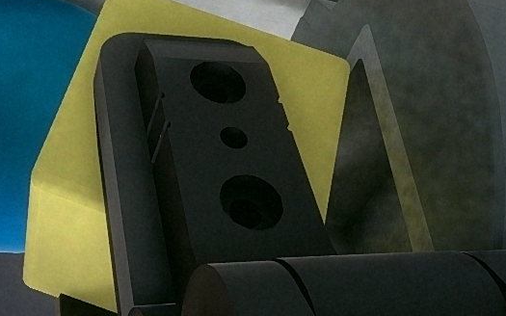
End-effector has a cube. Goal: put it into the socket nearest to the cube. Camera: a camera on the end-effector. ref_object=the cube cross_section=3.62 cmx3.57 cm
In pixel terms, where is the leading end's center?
(293, 216)
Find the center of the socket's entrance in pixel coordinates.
(328, 235)
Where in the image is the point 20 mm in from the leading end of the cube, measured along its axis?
(167, 173)
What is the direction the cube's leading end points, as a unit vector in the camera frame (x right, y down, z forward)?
[0.94, 0.33, 0.08]
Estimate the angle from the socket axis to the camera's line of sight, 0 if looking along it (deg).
68.1°
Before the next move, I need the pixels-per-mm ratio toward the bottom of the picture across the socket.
7.0
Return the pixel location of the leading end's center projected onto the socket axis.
(301, 230)
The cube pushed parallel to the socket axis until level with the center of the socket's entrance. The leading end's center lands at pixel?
(319, 220)
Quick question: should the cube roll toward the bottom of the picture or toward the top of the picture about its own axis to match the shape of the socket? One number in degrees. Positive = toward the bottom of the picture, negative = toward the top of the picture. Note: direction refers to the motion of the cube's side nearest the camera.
-14.5
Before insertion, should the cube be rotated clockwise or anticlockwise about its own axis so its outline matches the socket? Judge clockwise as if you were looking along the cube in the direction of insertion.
Anticlockwise
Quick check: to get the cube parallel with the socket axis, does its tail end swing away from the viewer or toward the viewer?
Toward
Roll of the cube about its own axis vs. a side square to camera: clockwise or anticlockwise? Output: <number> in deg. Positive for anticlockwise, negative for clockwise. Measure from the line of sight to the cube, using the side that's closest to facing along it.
29.3
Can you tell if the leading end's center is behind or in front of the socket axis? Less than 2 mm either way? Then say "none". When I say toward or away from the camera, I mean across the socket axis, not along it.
Behind
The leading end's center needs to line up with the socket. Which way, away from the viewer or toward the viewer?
Toward
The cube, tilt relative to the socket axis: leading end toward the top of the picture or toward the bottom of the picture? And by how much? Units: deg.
Down, 8.4°
